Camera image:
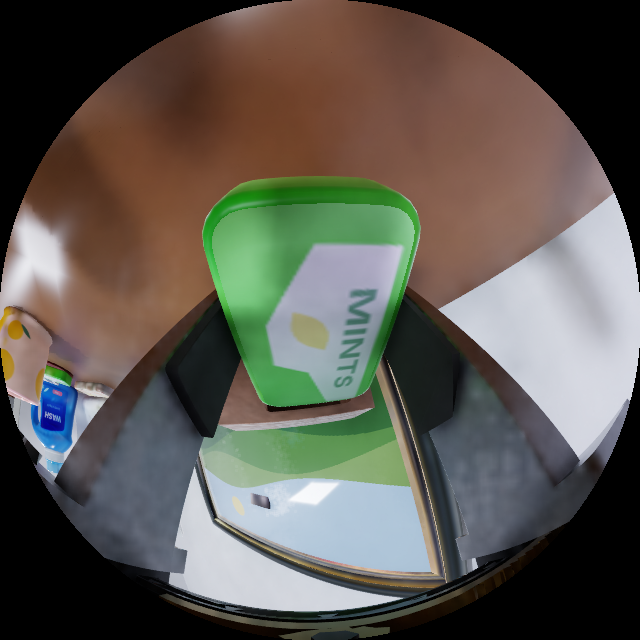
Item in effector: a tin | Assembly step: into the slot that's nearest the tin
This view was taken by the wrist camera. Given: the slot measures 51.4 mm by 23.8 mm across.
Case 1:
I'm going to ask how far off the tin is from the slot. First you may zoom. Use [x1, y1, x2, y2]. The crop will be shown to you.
[240, 90, 590, 440]
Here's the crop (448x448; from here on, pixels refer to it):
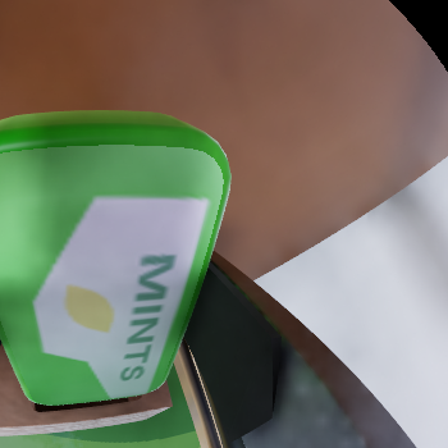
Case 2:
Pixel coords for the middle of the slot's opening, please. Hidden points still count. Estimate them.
(85, 382)
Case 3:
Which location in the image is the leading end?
(93, 378)
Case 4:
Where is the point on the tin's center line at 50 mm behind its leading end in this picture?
(92, 277)
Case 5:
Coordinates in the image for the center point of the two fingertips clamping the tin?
(92, 291)
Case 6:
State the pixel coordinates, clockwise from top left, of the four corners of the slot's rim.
(27, 362), (133, 352), (143, 399), (31, 412)
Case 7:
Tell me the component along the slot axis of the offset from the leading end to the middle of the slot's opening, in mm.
24 mm
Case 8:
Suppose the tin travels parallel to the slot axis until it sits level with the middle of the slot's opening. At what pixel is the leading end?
(87, 392)
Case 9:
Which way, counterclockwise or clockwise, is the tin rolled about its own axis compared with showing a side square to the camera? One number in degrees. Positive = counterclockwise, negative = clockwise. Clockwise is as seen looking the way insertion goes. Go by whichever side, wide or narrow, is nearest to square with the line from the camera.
7
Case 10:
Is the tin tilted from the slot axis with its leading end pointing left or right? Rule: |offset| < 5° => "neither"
right
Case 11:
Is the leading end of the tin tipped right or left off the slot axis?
right
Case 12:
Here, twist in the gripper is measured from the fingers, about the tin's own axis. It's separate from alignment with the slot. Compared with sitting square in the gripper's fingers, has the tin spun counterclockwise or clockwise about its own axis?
counterclockwise
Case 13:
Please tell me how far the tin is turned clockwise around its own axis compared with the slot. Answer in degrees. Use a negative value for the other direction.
2
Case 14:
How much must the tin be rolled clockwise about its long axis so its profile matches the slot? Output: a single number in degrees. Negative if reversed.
-2
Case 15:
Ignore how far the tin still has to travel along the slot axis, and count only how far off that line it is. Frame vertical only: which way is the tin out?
Toward the bottom
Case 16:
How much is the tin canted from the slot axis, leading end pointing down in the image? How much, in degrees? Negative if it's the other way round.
13
